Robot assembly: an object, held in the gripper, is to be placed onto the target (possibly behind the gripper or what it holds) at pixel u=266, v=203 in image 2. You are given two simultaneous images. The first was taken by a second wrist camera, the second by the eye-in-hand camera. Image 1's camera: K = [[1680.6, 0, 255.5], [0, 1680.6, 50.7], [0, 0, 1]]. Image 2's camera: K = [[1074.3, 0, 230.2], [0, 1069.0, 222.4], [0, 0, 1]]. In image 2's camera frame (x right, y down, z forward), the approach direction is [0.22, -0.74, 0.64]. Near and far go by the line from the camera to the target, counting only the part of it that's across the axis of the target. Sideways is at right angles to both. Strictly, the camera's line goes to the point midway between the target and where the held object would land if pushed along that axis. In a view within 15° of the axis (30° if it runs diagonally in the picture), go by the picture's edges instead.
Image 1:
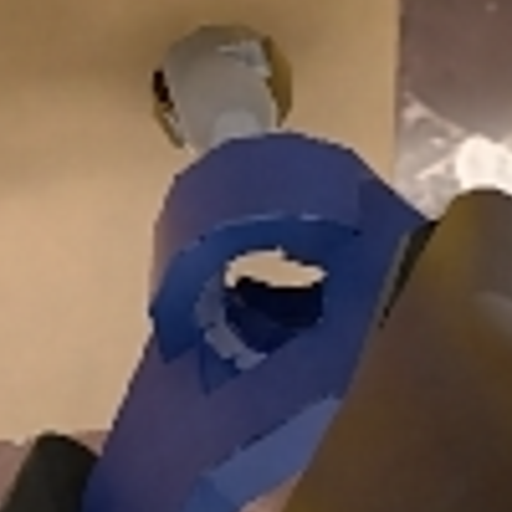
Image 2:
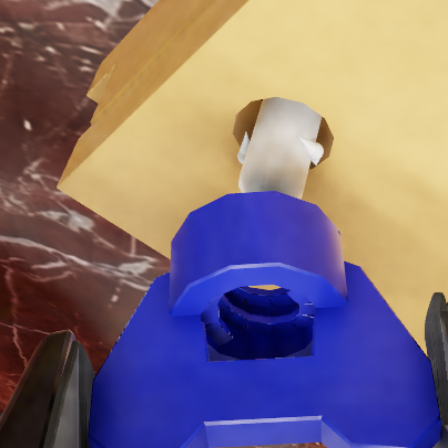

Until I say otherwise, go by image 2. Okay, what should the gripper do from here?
Tilt the object's back end 13° to the left and 5° further from the camera, pivoting on its leading end. Shift the object 5 mm further from the camera. Then push it straight on.
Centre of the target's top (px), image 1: (235, 134)
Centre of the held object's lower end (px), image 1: (277, 230)
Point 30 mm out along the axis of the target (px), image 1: (295, 282)
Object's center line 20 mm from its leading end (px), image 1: (282, 384)
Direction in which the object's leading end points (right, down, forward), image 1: [-0.01, -0.51, 0.86]
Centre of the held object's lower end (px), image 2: (256, 248)
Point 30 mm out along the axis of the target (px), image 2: (215, 385)
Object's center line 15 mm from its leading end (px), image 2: (260, 342)
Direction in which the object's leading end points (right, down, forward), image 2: [-0.01, -0.72, 0.70]
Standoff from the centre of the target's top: 12 mm
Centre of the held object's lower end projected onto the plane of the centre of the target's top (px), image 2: (275, 181)
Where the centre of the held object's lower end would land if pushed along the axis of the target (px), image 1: (255, 175)

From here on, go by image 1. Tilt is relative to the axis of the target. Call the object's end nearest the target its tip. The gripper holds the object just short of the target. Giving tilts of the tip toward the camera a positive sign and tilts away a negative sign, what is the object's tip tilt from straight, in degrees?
+7°

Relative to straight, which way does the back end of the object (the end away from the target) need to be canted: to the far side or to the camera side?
Camera side
